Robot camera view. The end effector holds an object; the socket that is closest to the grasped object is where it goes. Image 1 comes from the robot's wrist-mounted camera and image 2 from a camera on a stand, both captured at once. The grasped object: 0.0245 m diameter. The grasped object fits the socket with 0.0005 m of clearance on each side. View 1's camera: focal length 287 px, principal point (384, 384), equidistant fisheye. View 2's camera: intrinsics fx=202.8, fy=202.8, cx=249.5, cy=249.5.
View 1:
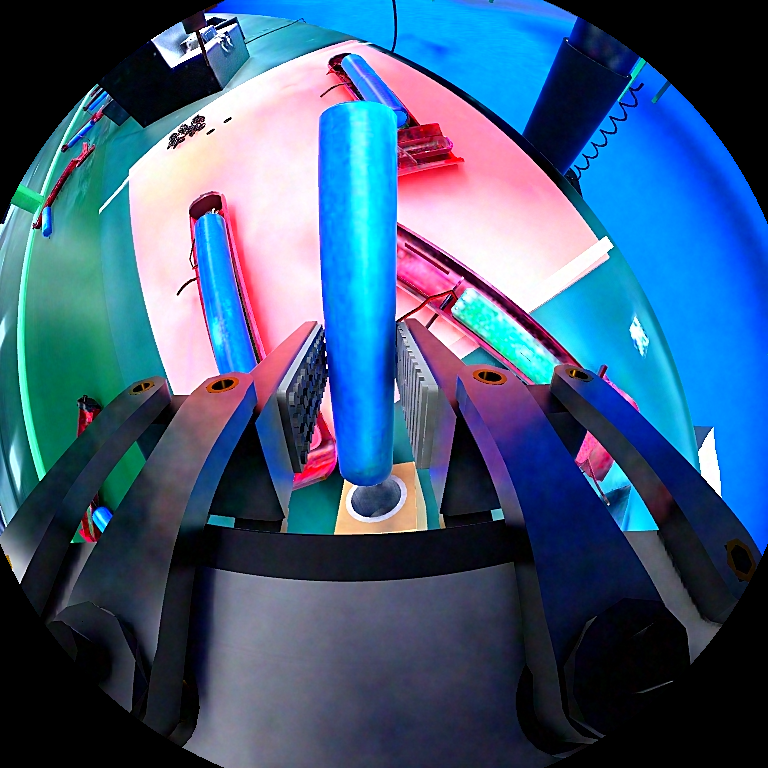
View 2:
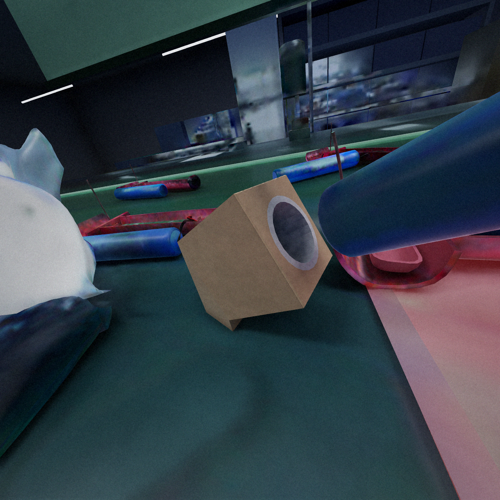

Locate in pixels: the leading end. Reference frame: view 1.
(366, 469)

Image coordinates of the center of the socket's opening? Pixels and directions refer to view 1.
(375, 496)

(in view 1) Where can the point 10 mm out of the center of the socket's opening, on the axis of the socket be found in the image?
(370, 483)

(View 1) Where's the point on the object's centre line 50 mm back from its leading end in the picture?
(361, 373)

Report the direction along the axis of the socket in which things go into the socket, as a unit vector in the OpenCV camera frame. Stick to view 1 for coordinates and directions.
[0.24, 0.85, 0.47]

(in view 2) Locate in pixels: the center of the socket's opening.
(295, 231)

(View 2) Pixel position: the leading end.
(339, 222)

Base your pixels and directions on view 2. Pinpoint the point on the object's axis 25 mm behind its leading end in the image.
(432, 188)

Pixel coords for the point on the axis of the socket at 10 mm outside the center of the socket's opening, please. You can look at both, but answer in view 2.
(318, 220)

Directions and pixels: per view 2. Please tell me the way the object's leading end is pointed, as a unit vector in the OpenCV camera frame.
[-0.51, 0.21, 0.83]

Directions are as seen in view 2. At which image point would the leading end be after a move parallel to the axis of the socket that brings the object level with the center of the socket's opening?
(300, 239)

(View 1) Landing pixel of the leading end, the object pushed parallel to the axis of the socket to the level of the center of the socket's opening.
(375, 490)

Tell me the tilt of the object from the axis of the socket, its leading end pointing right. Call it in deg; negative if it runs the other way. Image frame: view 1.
-13

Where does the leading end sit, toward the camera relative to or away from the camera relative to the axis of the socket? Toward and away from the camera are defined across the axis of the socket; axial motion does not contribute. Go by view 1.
Away

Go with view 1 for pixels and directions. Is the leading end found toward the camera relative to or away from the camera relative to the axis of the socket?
Away
